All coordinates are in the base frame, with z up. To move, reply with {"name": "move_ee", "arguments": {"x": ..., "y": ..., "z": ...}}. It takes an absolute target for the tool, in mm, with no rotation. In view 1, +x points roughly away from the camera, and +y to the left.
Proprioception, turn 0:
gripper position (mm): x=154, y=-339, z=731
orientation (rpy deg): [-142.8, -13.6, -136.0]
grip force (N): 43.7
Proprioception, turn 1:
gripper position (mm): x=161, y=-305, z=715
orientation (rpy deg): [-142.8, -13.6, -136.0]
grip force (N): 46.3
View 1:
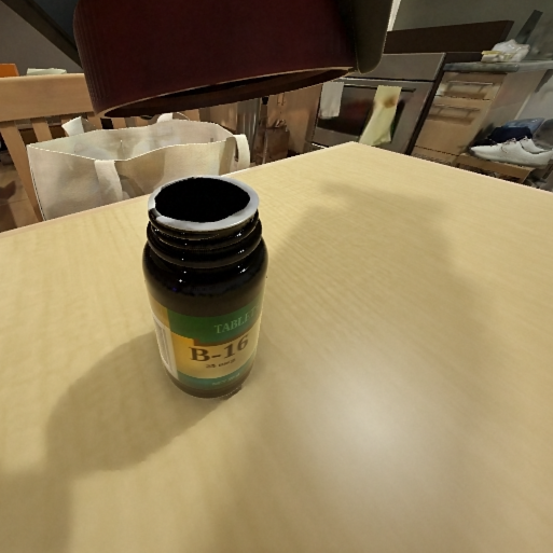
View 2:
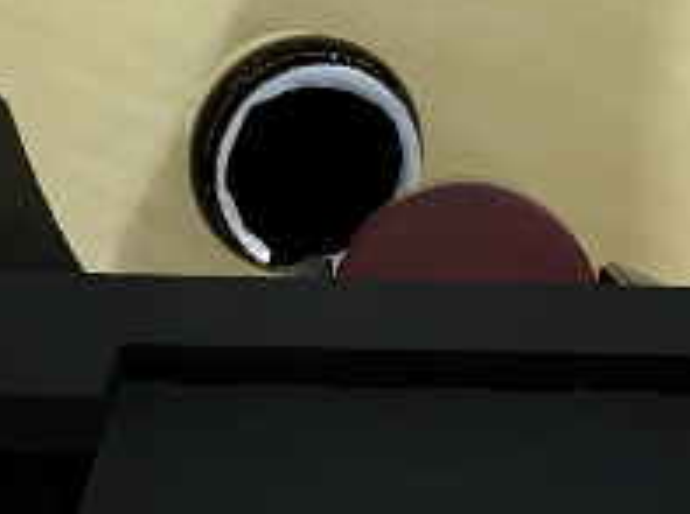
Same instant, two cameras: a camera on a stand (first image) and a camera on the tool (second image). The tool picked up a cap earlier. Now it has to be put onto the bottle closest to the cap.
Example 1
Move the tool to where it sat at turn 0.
{"name": "move_ee", "arguments": {"x": 154, "y": -339, "z": 731}}

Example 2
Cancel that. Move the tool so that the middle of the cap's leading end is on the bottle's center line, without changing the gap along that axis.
{"name": "move_ee", "arguments": {"x": 187, "y": -305, "z": 715}}

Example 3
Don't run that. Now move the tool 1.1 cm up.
{"name": "move_ee", "arguments": {"x": 161, "y": -305, "z": 726}}
